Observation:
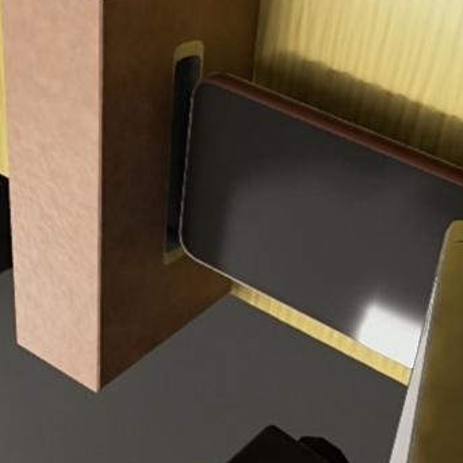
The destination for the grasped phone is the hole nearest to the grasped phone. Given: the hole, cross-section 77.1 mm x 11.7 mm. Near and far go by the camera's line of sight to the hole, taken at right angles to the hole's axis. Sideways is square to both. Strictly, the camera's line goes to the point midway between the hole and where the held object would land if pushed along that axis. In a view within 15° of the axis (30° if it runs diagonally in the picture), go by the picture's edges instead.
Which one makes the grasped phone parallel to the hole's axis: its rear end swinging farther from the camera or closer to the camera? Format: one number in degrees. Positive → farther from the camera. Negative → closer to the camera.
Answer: -2
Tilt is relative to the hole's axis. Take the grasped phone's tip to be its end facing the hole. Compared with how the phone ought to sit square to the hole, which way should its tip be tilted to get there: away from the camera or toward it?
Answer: Away from the camera
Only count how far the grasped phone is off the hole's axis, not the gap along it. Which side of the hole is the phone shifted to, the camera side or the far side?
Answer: The far side, 2.6 mm.
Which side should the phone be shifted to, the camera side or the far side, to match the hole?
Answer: The camera side, 2.6 mm.
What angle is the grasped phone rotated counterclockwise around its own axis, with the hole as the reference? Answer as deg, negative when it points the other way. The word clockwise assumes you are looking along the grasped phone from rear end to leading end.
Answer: -1
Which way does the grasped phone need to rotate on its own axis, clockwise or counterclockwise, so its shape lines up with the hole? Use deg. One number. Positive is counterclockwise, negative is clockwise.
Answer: +1
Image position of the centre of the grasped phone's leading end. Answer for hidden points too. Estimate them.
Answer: (191, 161)
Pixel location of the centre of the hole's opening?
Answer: (182, 158)
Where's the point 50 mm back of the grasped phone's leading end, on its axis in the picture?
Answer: (309, 216)
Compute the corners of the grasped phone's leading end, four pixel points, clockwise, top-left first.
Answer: (191, 79), (207, 74), (191, 233), (176, 242)
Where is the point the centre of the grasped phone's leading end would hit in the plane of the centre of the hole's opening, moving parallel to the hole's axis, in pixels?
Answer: (187, 159)
